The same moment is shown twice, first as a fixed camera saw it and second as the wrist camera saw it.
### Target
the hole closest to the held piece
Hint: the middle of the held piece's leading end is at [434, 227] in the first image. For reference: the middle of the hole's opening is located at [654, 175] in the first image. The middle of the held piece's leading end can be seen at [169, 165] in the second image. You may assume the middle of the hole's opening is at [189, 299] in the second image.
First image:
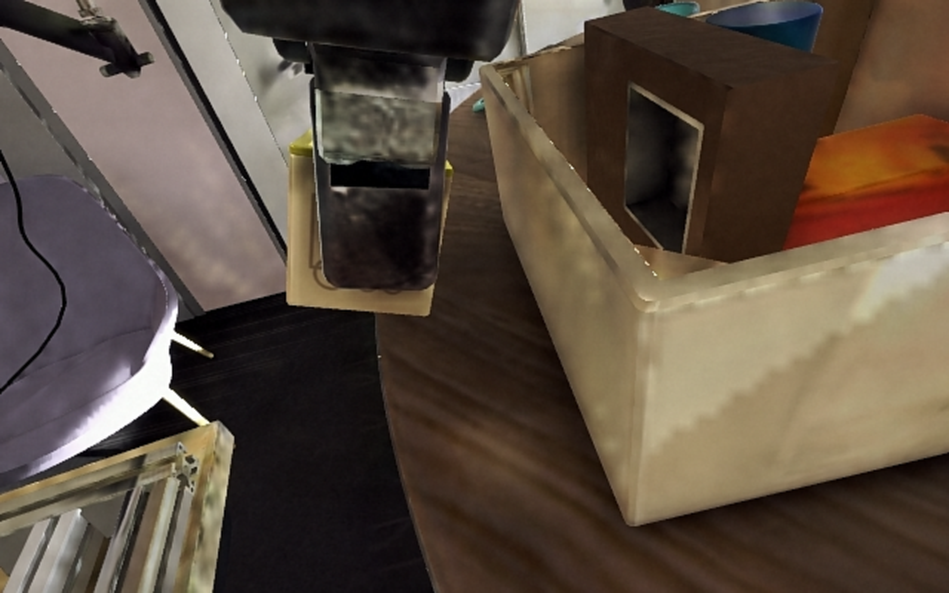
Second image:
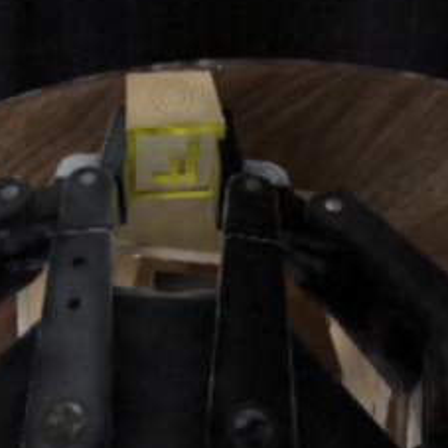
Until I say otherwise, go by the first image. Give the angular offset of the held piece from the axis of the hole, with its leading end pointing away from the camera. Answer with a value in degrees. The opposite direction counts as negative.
11
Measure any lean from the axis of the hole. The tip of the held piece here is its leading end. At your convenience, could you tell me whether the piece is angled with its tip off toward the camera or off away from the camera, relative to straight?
Away
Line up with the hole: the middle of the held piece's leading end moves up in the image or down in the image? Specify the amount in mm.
down, 0.5 mm
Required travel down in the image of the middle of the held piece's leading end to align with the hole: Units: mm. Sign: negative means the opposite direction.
0.5
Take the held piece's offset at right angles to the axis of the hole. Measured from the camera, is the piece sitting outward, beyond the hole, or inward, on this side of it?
Inward
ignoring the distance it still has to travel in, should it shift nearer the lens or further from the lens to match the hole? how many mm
further from the lens, 10.6 mm
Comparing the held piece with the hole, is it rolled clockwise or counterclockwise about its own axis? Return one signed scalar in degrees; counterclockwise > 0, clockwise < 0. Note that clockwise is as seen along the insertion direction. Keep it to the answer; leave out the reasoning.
12
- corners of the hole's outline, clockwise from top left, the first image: [630, 86], [699, 130], [679, 267], [625, 205]
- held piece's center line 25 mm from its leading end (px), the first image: [317, 211]
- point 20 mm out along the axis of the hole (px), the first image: [576, 194]
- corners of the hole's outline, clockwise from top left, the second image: [154, 270], [231, 278], [232, 336], [139, 325]
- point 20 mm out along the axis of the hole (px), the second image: [191, 252]
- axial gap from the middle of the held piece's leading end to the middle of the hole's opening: 55.8 mm
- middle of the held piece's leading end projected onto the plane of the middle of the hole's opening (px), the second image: [164, 306]
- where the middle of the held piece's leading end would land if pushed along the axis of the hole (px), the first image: [674, 168]
